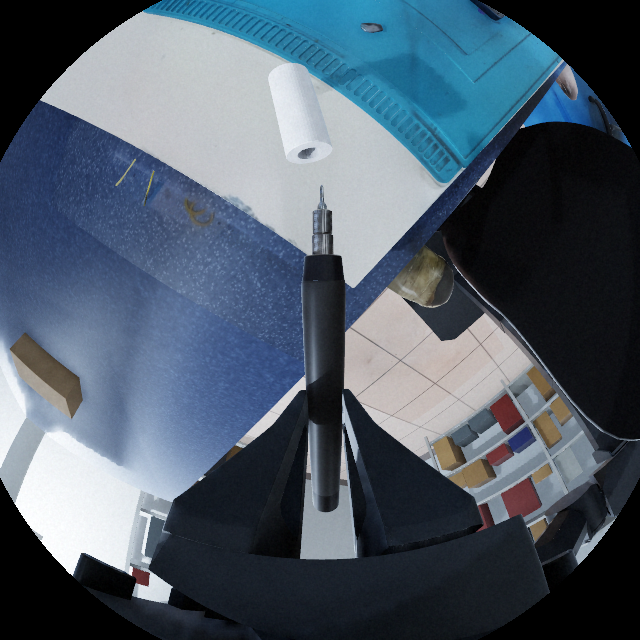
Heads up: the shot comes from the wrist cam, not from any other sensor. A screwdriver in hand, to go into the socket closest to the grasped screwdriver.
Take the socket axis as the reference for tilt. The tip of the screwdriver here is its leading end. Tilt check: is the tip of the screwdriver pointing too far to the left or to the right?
right

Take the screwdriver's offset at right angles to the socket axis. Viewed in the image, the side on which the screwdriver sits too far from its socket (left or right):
Right

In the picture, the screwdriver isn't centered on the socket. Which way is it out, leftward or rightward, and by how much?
Rightward, 1.7 mm
